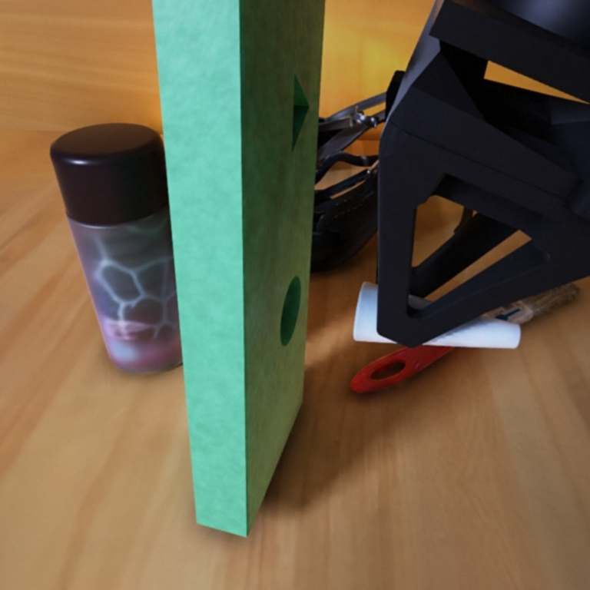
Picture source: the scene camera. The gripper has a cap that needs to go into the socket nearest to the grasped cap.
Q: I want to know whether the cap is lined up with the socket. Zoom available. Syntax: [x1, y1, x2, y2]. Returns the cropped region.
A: [210, 50, 570, 410]
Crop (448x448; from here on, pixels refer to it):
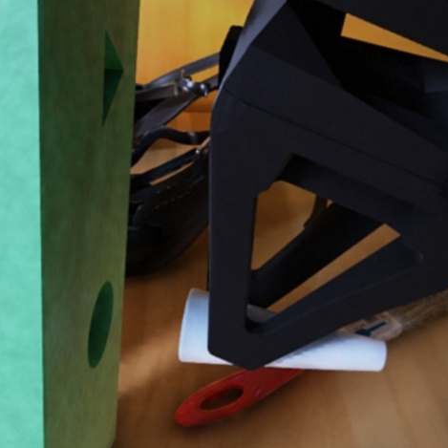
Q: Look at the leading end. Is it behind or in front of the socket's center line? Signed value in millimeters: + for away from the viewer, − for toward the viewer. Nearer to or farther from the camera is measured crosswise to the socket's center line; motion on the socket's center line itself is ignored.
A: -3.4
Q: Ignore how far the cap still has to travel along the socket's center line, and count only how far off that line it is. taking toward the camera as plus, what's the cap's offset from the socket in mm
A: +3.4 mm
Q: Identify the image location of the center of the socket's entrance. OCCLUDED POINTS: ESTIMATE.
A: (101, 324)
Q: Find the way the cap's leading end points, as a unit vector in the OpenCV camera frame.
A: [-0.96, -0.15, 0.22]
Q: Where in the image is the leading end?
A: (185, 324)
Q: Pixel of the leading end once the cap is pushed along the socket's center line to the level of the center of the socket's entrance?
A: (101, 309)
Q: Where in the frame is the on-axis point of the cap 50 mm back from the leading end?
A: (359, 352)
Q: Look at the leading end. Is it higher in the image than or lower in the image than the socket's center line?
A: higher
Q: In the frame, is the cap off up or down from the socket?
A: up
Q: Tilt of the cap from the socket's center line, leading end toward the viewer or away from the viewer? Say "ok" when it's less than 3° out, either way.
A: ok
